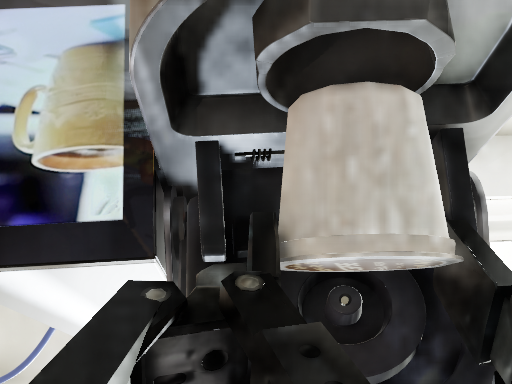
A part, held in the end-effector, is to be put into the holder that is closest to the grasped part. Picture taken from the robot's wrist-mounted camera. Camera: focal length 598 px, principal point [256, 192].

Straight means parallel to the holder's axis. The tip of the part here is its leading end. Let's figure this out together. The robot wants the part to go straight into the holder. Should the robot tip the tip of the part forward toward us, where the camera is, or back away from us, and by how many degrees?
Back away from us, 8 degrees.
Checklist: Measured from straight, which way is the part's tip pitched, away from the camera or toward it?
The tip is pitched 8° toward the camera.
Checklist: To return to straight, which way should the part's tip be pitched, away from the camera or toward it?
The tip should be pitched 8° away from the camera.
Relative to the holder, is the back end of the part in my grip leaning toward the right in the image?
No
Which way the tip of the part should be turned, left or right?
It should be turned to the left.
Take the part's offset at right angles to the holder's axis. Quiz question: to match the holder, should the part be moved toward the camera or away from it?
Toward it
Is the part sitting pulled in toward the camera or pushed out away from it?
Pushed out away from the camera, 4.4 mm.
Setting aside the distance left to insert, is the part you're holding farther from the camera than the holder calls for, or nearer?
Farther
